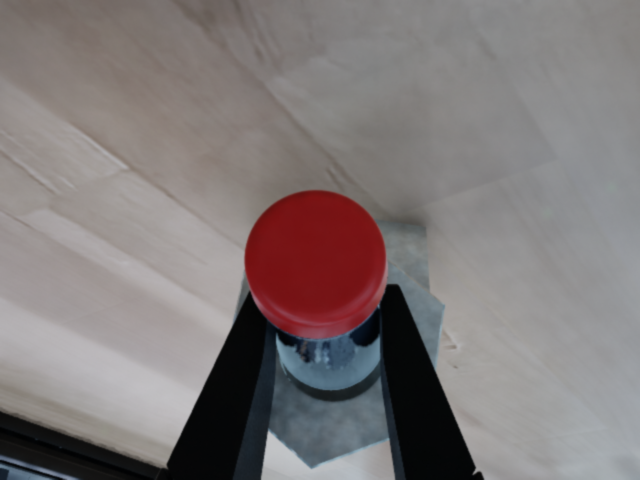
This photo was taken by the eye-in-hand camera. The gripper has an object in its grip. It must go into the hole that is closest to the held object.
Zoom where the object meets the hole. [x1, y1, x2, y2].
[180, 150, 450, 420]
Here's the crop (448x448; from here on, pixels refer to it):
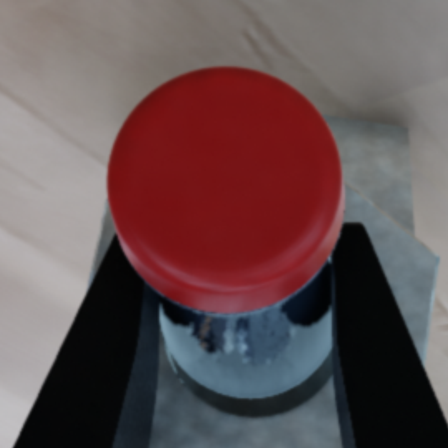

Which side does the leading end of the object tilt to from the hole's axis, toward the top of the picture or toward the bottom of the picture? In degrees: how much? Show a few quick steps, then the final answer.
Leading end at (250, 308)
50 mm back along its center line: (230, 212)
If it were straight, that would be at (241, 225)
The difference has a component of 13.1 px toward the top of the picture
At about 11.58 px/mm, that's 13.1 / 11.58 = 1.1 mm
Its rear end leans asin(1.1 / 50) = 1° that way, so its leading end points toward the bottom of the picture
Answer: 1° down

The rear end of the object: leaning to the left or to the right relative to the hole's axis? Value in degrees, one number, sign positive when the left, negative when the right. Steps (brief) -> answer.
Leading end at (250, 308)
50 mm back along its center line: (230, 212)
If it were straight, that would be at (241, 225)
The difference has a component of 10.5 px to the left
At about 11.82 px/mm, that's 10.5 / 11.82 = 0.9 mm
Its rear end leans asin(0.9 / 50) = 1° that way, so its leading end points to the right
Answer: 1

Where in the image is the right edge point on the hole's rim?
(346, 322)

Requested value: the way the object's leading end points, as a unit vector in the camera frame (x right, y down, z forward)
[0.05, 0.29, 0.96]

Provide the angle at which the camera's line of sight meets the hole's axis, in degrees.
7

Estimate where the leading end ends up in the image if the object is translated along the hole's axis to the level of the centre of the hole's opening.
(252, 324)
